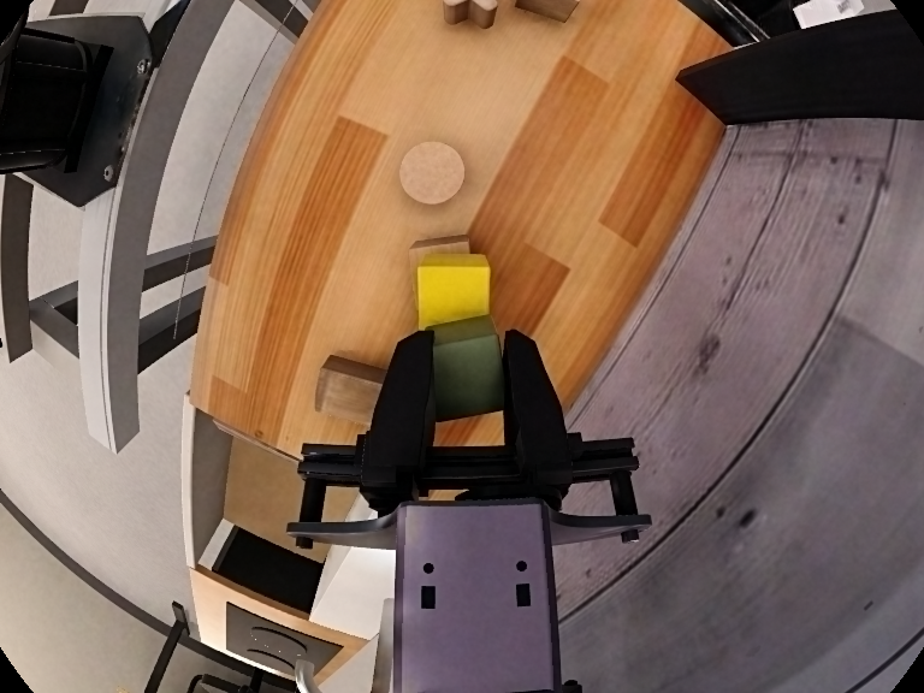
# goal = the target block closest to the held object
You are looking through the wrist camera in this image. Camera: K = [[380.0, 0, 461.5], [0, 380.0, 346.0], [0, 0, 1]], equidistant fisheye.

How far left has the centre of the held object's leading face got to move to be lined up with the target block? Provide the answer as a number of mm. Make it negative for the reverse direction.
3.9

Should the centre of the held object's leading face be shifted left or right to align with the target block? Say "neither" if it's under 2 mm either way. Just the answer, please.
left

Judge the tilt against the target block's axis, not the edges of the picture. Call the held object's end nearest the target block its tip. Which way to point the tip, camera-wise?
Toward the camera.

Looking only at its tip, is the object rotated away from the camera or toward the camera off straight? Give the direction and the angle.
Away from the camera, 4°

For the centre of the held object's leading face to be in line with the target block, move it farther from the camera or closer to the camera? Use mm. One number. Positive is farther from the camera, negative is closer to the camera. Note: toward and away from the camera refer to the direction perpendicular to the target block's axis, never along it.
-20.1

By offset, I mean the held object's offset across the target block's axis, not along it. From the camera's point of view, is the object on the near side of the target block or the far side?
The far side.

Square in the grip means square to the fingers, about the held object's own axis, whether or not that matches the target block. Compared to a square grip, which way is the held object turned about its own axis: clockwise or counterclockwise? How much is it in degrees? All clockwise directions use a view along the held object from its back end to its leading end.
counterclockwise, 10°

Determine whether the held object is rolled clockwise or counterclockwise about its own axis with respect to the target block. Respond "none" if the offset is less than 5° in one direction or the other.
counterclockwise

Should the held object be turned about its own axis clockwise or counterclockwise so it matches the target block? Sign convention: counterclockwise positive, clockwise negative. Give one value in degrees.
-11

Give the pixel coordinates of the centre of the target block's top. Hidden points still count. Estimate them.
(453, 302)

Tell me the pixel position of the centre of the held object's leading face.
(464, 353)

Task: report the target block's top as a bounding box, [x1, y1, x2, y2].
[416, 266, 491, 336]

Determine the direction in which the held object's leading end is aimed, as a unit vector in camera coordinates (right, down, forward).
[-0.01, -0.33, 0.94]

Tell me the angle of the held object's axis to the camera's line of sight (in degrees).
20°

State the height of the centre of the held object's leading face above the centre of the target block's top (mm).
3.6 mm

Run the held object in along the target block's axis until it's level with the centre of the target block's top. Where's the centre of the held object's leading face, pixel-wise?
(464, 349)

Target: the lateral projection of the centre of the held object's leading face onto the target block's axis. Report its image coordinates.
(453, 304)
